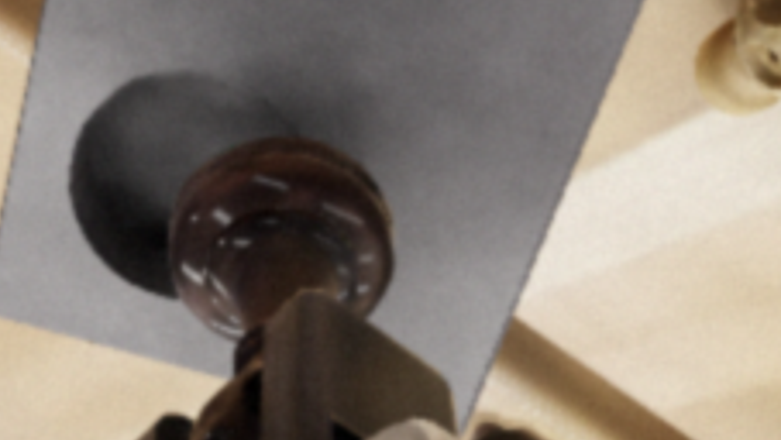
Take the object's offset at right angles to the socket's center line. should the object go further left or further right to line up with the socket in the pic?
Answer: further left

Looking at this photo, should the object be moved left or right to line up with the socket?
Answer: It should be moved left.

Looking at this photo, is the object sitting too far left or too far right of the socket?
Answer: It's sitting too far right.

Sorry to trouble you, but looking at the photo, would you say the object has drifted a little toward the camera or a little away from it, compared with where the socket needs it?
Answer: toward

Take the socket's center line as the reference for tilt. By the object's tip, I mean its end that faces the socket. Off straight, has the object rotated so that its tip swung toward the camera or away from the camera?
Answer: Toward the camera

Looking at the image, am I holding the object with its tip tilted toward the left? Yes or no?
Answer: Yes

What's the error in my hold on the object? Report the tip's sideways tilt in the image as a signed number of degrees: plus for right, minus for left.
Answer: -6°
